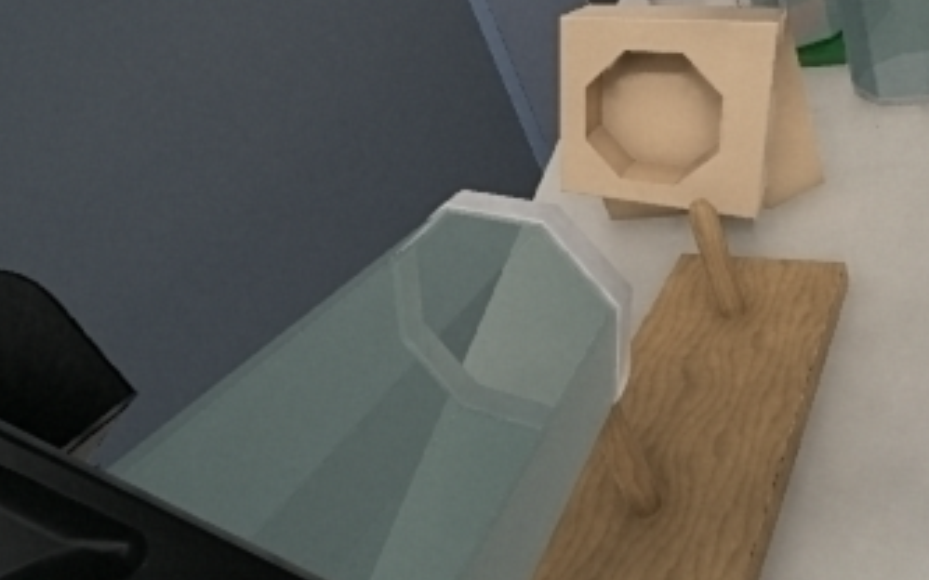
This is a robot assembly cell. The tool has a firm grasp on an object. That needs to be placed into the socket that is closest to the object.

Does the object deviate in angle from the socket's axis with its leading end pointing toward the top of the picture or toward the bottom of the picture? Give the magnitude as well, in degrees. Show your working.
Leading end at (513, 305)
50 mm back along its center line: (435, 401)
If it were straight, that would be at (435, 399)
The difference has a component of 2.1 px toward the bottom of the picture
At about 2.98 px/mm, that's 2.1 / 2.98 = 0.7 mm
Its back end leans asin(0.7 / 50) = 1° that way, so its leading end points toward the top of the picture
Answer: 1° up
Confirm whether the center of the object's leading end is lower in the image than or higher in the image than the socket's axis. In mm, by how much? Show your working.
Leading end at (513, 305), socket at (649, 119)
Gap along the axis ≈ 206.9 mm
Pushed straight in, it lands at (659, 128)
Its miss has a component of 7.6 px toward the bottom of the picture
Scale that way ≈ 1.63 px/mm
Offset = 7.6 / 1.63 = 4.7 mm
Answer: 4.7 mm lower
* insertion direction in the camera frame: [0.45, -0.34, 0.83]
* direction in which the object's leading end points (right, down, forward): [0.45, -0.35, 0.82]
